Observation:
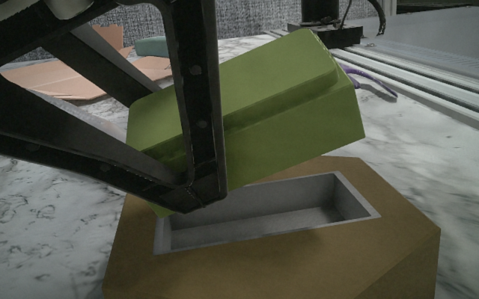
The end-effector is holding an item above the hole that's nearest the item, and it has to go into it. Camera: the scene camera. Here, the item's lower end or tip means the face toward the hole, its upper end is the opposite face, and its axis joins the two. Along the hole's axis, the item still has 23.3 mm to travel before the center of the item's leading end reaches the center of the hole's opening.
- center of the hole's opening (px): x=259, y=206
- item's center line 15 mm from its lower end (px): x=232, y=109
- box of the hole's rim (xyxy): [161, 172, 372, 251]
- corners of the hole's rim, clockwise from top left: x=165, y=198, x=333, y=172, x=372, y=216, x=161, y=251
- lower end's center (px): x=249, y=145
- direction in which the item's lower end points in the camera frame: [0.36, 0.69, 0.63]
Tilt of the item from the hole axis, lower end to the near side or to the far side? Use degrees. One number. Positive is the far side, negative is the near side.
20
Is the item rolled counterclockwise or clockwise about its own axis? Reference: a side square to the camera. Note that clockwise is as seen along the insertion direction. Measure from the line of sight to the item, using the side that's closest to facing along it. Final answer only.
clockwise
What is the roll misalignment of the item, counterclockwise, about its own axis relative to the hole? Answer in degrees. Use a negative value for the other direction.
-4
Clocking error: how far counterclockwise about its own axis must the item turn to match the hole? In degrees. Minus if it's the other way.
4
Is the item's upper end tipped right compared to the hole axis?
no
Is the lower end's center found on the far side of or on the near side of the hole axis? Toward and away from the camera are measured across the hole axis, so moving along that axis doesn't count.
near side
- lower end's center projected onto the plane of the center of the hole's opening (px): x=256, y=210
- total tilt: 26 degrees
